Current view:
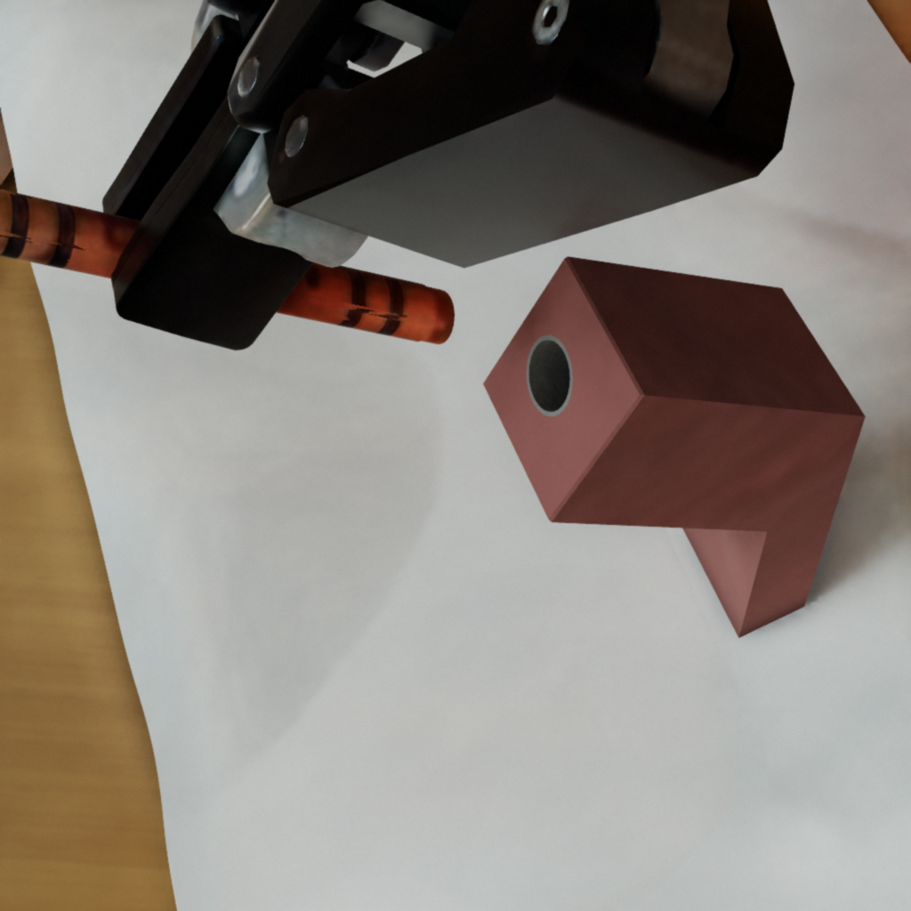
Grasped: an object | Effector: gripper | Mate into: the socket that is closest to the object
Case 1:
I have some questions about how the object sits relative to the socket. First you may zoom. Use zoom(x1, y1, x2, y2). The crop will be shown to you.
zoom(210, 190, 650, 630)
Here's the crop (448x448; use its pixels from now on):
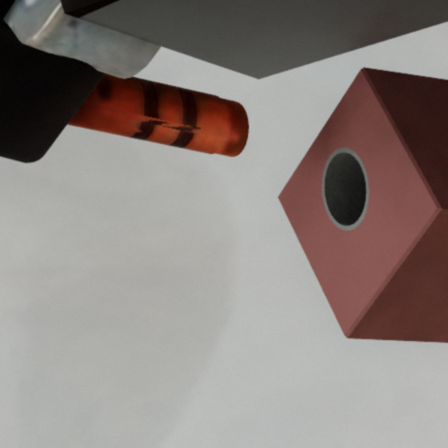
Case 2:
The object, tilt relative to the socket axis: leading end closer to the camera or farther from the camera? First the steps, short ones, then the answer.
If it were straight, the object would be seen about 57° from end-on
It's seen about 62° from end-on
Its rear end leans 62 - 57 = 5° farther from the camera, so its leading end points closer to the camera
Answer: Closer
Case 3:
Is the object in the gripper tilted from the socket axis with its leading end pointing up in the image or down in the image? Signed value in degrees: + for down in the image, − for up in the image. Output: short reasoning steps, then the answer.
Leading end at (237, 129)
20 mm back along its center line: (120, 104)
If it were straight, that would be at (124, 116)
The difference has a component of 11.5 px up in the image
At about 6.78 px/mm, that's 11.5 / 6.78 = 1.7 mm
Its rear end leans asin(1.7 / 20) = 5° that way, so its leading end points down in the image
Answer: 5
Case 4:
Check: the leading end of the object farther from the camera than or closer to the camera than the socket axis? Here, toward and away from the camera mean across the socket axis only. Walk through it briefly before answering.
Leading end at (237, 129), socket at (345, 188)
Gap along the axis ≈ 18.7 mm
Pushed straight in, it lands at (335, 141)
Its miss has a component of 15.2 px farther from the camera
Scale that way ≈ 3.71 px/mm
Offset = 15.2 / 3.71 = 4.1 mm
Answer: Farther
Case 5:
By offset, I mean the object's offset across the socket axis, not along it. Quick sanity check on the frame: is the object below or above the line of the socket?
Above
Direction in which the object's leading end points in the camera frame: [0.86, 0.15, 0.48]
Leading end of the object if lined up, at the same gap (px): (246, 179)
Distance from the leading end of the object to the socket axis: 8.4 mm
